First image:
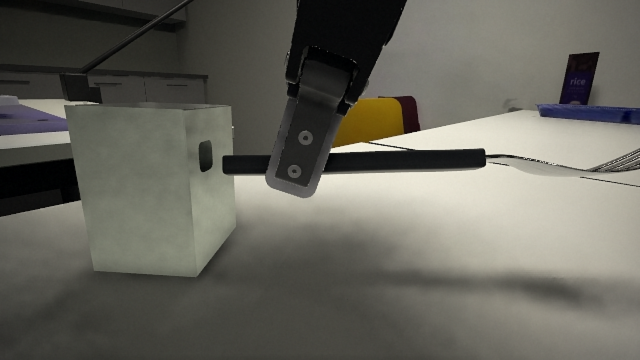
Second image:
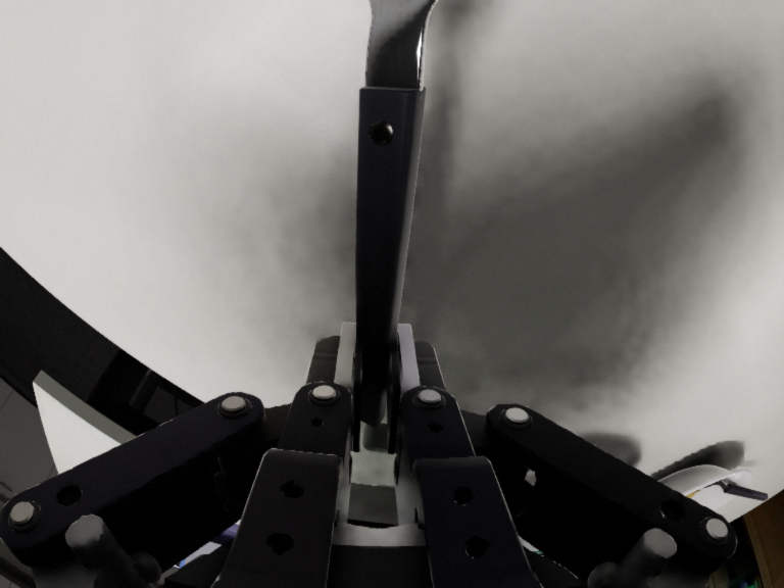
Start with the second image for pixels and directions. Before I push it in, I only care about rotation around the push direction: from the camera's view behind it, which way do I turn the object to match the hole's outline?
Counterclockwise

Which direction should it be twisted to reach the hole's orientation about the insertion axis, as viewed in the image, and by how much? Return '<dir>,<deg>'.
counterclockwise,21

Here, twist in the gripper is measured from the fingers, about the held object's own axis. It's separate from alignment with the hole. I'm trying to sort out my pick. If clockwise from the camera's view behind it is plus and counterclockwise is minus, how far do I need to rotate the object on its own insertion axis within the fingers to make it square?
-27°

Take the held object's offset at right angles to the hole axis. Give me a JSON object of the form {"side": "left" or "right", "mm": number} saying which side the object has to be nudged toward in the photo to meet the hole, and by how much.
{"side": "right", "mm": 4.6}

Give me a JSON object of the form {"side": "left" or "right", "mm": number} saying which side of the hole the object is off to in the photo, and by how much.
{"side": "left", "mm": 4.6}

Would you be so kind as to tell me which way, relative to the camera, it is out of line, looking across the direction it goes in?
Away from the camera

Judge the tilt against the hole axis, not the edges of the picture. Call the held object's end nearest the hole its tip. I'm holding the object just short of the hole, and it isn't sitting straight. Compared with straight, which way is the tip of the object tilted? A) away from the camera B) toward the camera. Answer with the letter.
A

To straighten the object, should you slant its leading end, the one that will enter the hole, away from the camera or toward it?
toward
